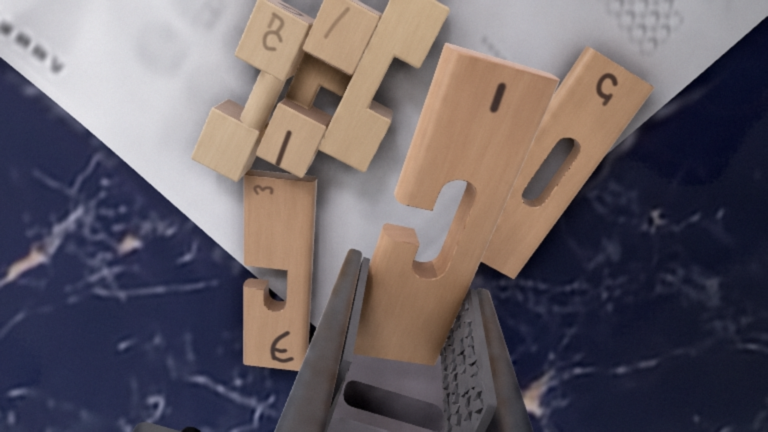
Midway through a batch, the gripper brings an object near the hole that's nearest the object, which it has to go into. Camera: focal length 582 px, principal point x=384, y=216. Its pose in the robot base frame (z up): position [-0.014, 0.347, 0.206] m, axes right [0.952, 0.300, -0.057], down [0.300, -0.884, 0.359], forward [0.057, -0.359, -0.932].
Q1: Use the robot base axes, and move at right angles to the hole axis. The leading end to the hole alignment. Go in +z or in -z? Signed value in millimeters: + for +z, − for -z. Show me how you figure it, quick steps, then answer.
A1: Move right ≈ 7.0 mm, along [0.98, 0.00, 0.18]
Move away from the camera ≈ -1.8 mm, along [0.18, 0.00, -0.98]
z: 7.0 × 0.18 + -1.8 × -0.98 = 3.0 mm
Answer: +3.0
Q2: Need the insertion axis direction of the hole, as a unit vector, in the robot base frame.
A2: [0.00, -1.00, 0.00]
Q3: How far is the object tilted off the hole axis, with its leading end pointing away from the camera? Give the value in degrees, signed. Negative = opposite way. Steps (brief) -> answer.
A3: If it were straight, the object would be seen about 57° from end-on
It's seen about 53° from end-on
Its tail end leans 57 - 53 = 4° towards the camera, so its leading end points away from the camera
Answer: +4
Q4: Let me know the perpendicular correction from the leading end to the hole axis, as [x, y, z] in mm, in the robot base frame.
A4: [6.6, 0.0, 3.1]
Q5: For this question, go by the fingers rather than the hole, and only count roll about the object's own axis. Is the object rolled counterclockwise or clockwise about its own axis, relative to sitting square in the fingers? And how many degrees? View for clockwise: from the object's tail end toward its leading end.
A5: 12 deg counterclockwise
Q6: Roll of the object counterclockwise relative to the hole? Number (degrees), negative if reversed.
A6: +12
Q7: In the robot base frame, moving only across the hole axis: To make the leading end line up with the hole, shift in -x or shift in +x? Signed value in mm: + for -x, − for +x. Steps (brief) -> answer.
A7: Move right ≈ 7.0 mm, along [0.98, 0.00, 0.18]
Move away from the camera ≈ -1.8 mm, along [0.18, 0.00, -0.98]
x: 7.0 × 0.98 + -1.8 × 0.18 = 6.5 mm
Answer: -6.5
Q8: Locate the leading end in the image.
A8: x=390, y=350
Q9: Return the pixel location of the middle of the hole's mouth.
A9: x=394, y=405
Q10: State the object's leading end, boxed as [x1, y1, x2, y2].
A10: [343, 333, 438, 367]
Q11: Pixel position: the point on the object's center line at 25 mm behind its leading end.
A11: x=416, y=284
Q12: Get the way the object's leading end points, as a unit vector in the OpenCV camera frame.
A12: [-0.29, 0.86, 0.43]
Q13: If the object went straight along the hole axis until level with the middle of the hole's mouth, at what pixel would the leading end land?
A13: x=374, y=392
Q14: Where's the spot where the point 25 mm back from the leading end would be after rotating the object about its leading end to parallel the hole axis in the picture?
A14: x=417, y=281
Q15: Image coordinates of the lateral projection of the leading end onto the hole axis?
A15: x=411, y=362
